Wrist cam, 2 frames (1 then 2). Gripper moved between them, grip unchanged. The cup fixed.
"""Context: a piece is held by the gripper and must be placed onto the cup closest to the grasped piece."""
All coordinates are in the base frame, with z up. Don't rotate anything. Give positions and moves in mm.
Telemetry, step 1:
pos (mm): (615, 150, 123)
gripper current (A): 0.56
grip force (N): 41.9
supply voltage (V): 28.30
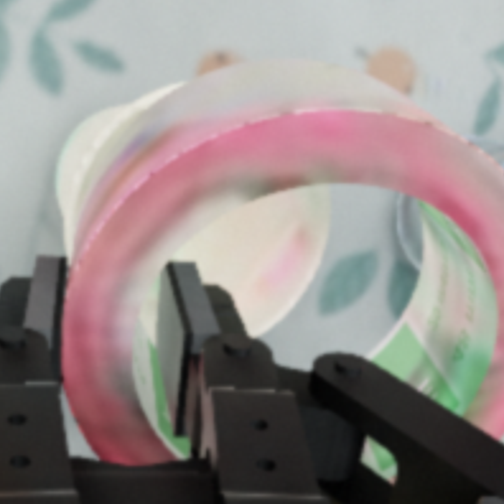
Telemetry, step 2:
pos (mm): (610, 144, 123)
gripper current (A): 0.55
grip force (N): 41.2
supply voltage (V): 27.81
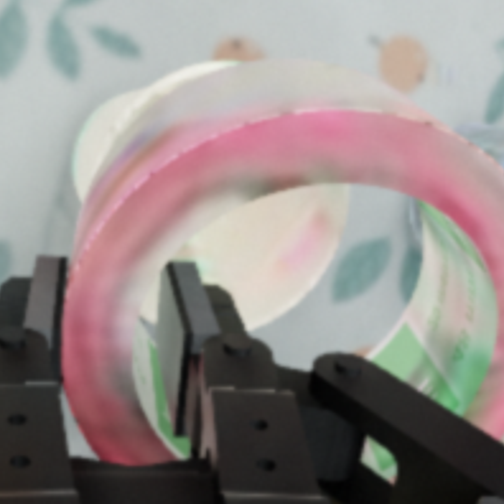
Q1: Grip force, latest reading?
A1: 41.2 N

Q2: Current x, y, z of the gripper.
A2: (610, 144, 123)

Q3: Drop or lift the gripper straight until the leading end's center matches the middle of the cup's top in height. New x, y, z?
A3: (610, 144, 100)

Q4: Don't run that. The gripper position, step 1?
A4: (615, 150, 123)
